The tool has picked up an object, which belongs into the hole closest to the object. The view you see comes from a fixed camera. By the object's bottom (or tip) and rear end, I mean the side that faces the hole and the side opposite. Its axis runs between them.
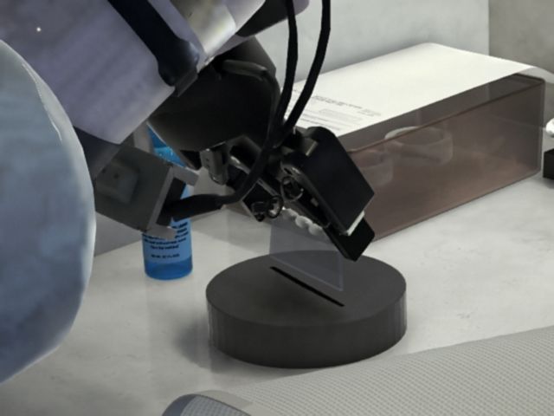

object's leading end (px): [305, 273]
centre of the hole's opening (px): [305, 286]
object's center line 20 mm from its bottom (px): [304, 241]
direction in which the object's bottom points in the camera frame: [0.03, 0.95, 0.31]
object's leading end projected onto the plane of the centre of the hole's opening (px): [305, 285]
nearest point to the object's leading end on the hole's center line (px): [305, 273]
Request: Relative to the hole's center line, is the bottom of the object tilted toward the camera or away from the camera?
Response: toward
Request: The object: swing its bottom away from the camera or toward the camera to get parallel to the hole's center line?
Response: away
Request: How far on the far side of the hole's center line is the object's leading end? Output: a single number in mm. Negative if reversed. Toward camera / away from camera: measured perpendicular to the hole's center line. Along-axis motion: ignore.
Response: 0.5
